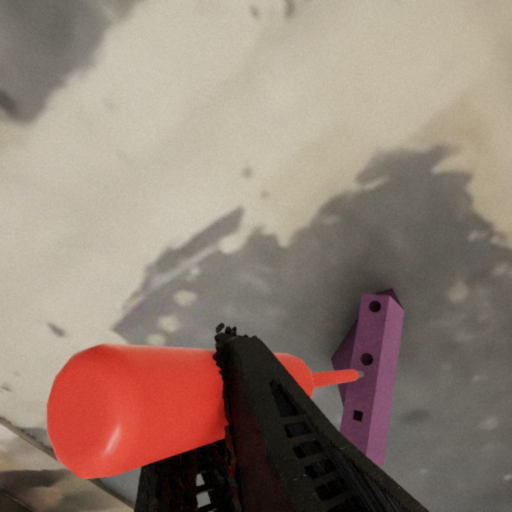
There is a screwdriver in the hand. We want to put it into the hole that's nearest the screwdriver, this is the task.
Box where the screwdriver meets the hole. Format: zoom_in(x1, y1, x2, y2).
zoom_in(300, 340, 400, 440)
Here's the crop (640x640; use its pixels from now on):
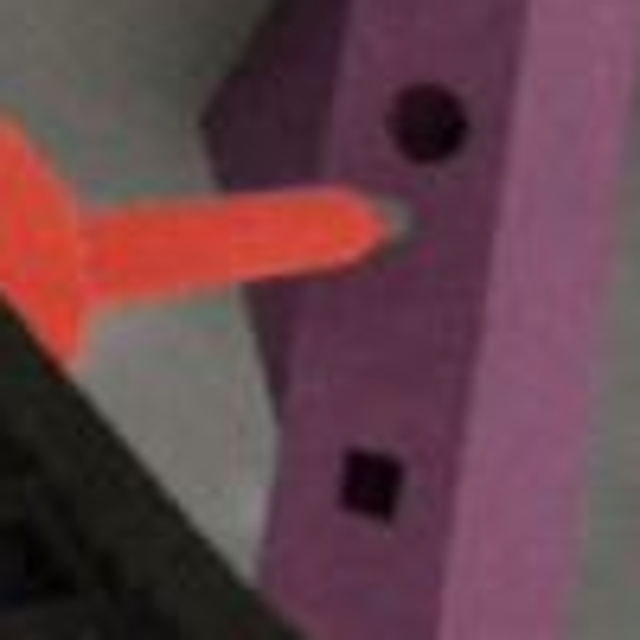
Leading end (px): (392, 217)
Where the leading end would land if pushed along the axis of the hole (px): (454, 243)

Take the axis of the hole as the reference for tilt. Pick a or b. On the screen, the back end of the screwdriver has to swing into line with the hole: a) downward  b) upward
b

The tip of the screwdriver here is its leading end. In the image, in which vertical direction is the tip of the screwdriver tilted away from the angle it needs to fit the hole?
Up

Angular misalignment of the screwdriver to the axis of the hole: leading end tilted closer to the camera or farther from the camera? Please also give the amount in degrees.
5 degrees farther

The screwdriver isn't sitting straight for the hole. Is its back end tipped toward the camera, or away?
Toward
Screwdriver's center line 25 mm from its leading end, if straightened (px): (284, 172)

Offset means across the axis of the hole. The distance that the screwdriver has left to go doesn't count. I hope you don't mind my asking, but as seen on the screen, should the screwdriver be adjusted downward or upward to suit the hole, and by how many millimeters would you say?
Upward, 8.5 mm

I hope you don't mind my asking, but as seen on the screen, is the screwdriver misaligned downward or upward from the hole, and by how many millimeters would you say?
Downward, 8.5 mm
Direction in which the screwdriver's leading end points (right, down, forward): [0.50, 0.19, 0.84]
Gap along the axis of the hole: 16.7 mm
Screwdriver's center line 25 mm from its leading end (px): (293, 230)

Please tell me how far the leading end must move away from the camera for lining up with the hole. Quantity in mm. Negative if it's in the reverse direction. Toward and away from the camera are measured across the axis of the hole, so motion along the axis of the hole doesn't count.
6.3

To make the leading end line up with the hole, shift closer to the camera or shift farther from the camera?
Farther
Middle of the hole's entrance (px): (426, 123)
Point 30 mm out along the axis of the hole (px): (309, 62)
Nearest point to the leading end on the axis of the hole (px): (364, 90)
